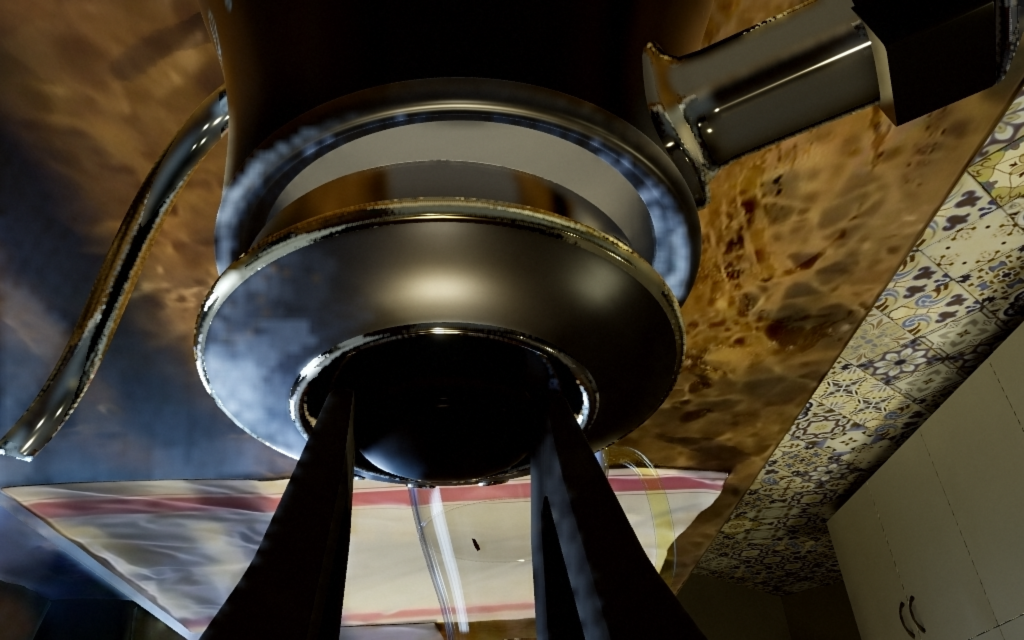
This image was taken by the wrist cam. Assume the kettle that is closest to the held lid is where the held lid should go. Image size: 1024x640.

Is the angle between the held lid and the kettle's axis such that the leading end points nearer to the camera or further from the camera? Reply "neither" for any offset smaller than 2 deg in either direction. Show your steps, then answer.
If it were straight, the held lid would be seen about 53° from end-on
It's seen about 52° from end-on
Its tail end leans 53 - 52 = 1° nearer to the camera, so its leading end points further from the camera
So: neither
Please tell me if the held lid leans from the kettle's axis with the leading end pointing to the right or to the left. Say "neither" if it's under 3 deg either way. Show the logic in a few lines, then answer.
Leading end at (446, 309)
20 mm back along its center line: (446, 405)
If it were straight, that would be at (446, 407)
The difference has a component of 0.4 px to the right
At about 6.17 px/mm, that's 0.4 / 6.17 = 0.1 mm
Its tail end leans asin(0.1 / 20) = 0° that way
So: neither
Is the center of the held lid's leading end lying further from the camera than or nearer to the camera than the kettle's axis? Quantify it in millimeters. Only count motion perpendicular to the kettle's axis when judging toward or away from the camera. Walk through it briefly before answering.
Leading end at (446, 309), kettle at (463, 291)
Gap along the axis ≈ 9.2 mm
Pushed straight in, it lands at (447, 269)
Its miss has a component of 22.1 px nearer to the camera
Scale that way ≈ 3.31 px/mm
Offset = 22.1 / 3.31 = 6.7 mm
So: 6.7 mm nearer
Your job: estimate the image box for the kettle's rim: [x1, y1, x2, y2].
[234, 115, 683, 399]
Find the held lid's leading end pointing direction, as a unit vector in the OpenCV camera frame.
[-0.05, -0.79, 0.61]
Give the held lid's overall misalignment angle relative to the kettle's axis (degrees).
2
